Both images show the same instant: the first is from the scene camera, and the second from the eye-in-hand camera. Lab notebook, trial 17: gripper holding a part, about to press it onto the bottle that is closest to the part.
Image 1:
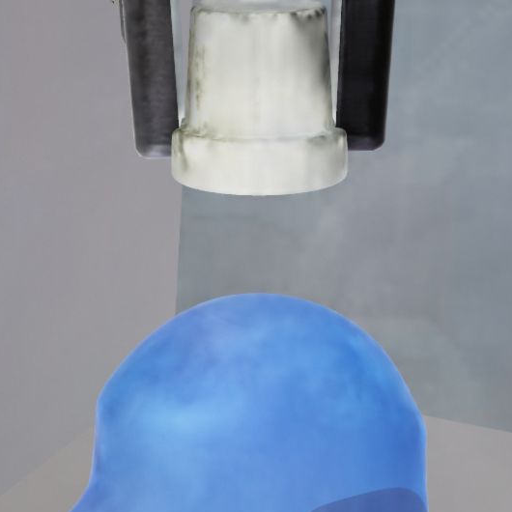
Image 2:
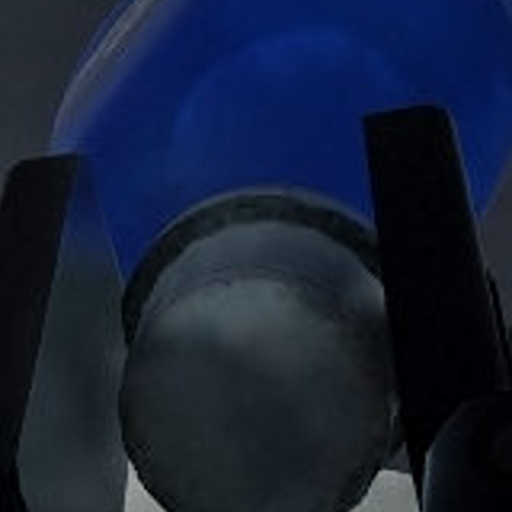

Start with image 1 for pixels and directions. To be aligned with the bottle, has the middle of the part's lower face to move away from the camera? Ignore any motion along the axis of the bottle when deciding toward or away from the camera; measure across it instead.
yes
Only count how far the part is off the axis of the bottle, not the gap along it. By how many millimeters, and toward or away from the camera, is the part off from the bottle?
7 mm toward the camera.
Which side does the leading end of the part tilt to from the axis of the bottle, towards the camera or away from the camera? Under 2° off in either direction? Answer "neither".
neither
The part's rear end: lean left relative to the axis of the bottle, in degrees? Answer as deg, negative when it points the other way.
3
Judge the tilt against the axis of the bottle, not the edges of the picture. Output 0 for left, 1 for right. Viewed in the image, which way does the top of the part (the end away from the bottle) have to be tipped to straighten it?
1
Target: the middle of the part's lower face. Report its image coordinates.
(259, 174)
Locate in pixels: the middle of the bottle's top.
(257, 302)
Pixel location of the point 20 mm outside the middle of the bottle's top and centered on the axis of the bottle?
(264, 175)
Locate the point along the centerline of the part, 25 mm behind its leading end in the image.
(259, 3)
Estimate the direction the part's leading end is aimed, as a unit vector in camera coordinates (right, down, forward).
[-0.01, 0.96, 0.26]
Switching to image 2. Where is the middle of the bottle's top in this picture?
(273, 204)
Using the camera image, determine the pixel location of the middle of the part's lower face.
(275, 333)
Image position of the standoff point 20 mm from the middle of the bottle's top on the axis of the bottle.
(272, 244)
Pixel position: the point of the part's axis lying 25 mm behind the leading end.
(252, 415)
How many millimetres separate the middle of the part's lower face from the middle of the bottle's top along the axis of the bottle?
22 mm
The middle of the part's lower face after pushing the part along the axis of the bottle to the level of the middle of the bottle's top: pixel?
(276, 278)
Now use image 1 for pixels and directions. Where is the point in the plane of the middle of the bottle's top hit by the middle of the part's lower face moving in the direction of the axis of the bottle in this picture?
(251, 317)
